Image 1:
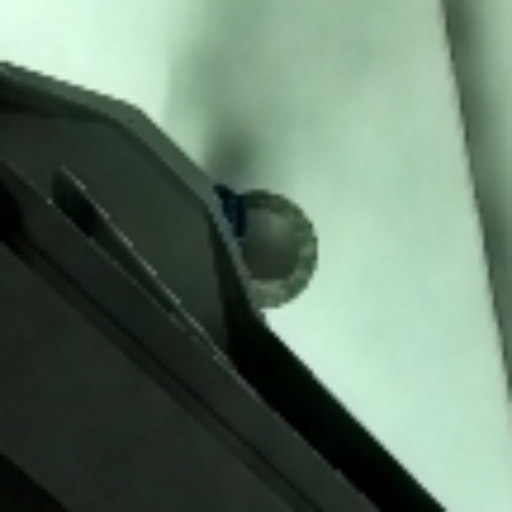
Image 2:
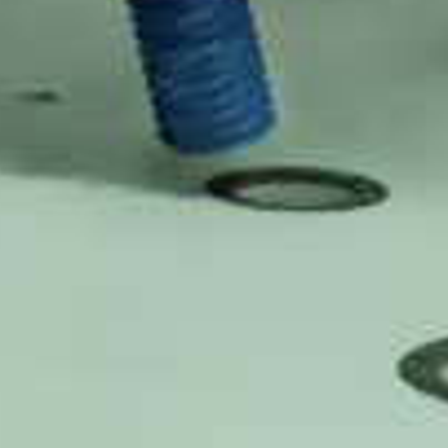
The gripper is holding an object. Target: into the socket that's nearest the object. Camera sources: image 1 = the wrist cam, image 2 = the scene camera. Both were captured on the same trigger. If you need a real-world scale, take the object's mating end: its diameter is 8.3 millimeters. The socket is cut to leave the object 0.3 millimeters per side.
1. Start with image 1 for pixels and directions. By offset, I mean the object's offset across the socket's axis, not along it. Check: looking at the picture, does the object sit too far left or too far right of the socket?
Too far left
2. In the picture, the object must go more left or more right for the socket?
More right
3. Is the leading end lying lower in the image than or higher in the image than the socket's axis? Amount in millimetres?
3.4 mm higher
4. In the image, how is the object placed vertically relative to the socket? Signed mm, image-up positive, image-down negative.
+3.4 mm
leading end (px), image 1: (213, 221)
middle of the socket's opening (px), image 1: (259, 250)
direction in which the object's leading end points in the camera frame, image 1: [0.44, 0.17, 0.88]
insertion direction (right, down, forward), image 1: [0.13, 0.12, 0.98]
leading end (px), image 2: (218, 130)
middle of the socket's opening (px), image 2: (296, 189)
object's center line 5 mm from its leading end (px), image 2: (202, 66)
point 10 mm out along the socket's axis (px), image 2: (301, 48)
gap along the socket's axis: 4.4 mm
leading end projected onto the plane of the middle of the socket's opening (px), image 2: (216, 192)
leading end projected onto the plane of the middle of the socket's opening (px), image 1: (217, 218)
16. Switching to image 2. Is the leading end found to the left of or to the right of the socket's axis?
left
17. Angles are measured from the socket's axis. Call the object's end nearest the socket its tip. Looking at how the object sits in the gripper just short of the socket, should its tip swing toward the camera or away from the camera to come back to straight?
Its tip should swing 13° toward the camera.
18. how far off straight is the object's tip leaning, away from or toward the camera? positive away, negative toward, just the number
+13°
